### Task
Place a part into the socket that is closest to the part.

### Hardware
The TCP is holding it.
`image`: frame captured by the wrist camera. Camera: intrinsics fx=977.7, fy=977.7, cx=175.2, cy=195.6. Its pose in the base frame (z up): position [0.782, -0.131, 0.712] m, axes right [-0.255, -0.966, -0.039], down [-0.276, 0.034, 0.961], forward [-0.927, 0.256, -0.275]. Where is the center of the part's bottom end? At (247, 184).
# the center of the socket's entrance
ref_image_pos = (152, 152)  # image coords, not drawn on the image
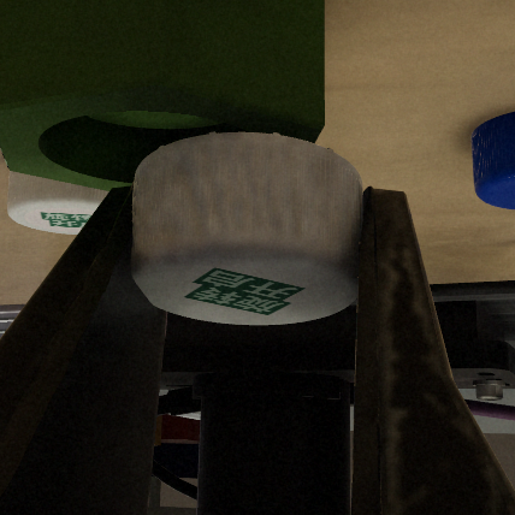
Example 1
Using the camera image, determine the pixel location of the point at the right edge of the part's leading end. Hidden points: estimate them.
(361, 190)

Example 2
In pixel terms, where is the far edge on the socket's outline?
(156, 184)

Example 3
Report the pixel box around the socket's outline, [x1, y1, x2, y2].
[38, 111, 266, 184]

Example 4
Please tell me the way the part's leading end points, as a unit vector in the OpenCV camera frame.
[0.07, -0.91, 0.42]

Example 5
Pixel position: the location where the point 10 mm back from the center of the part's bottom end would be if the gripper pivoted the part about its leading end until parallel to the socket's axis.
(246, 257)

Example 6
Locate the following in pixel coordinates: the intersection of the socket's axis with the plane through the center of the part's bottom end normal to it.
(151, 188)

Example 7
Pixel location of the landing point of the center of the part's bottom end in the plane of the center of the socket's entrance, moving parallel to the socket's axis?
(248, 147)

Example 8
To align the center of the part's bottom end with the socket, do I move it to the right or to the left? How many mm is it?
left, 13.0 mm

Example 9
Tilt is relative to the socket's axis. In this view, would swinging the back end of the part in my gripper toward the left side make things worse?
Yes

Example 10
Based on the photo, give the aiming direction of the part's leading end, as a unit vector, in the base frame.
[-0.15, 0.01, -0.99]

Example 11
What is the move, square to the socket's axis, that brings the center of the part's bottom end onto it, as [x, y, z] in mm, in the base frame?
[-0.1, 13.4, 0.0]

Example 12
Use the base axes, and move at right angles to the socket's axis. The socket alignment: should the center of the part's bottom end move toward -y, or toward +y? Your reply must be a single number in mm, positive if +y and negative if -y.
13.4

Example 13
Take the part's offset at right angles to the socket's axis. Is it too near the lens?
Yes

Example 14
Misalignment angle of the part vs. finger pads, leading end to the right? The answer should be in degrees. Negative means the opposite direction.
-1

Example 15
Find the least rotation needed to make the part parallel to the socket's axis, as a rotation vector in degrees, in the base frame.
[-1, -9, 0]

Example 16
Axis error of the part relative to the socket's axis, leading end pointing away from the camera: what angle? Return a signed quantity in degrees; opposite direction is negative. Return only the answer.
9

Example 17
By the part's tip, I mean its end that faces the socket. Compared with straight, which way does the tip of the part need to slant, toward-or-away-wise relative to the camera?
Toward the camera

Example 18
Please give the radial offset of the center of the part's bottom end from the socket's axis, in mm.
13.4 mm
